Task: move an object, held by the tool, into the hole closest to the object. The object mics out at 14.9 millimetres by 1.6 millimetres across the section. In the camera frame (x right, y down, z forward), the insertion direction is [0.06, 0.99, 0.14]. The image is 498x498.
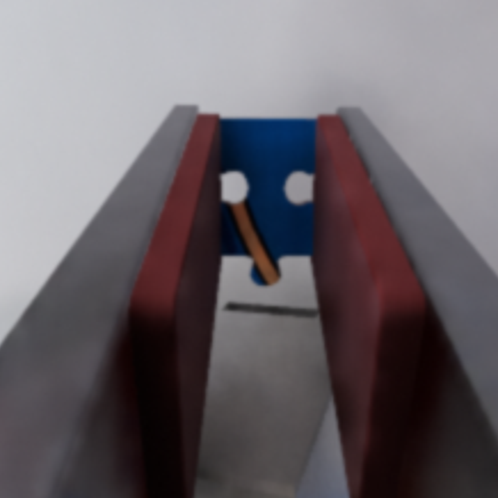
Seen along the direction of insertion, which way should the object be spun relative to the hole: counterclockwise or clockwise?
It should be spun clockwise.
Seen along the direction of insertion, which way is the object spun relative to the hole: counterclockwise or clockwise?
It's spun counterclockwise.
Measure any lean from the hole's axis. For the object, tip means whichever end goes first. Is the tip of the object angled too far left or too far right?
Too far left
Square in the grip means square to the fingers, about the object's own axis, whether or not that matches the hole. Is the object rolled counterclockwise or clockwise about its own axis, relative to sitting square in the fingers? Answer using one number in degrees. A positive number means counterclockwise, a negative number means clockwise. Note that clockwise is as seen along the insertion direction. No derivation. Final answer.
0
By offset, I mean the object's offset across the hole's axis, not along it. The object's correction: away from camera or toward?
Away from the camera.
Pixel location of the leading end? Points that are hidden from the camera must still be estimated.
(265, 284)
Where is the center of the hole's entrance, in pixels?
(270, 309)
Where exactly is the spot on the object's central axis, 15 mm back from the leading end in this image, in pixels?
(266, 185)
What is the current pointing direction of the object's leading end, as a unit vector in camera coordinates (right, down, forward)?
[-0.01, 0.99, 0.12]
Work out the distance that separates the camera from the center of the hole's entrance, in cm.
8.8 cm
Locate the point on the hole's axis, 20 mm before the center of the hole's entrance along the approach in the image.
(261, 191)
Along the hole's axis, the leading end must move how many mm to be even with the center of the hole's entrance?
7.3 mm
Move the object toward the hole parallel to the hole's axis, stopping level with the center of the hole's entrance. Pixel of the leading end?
(268, 329)
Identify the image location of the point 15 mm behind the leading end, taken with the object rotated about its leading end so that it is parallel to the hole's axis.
(258, 185)
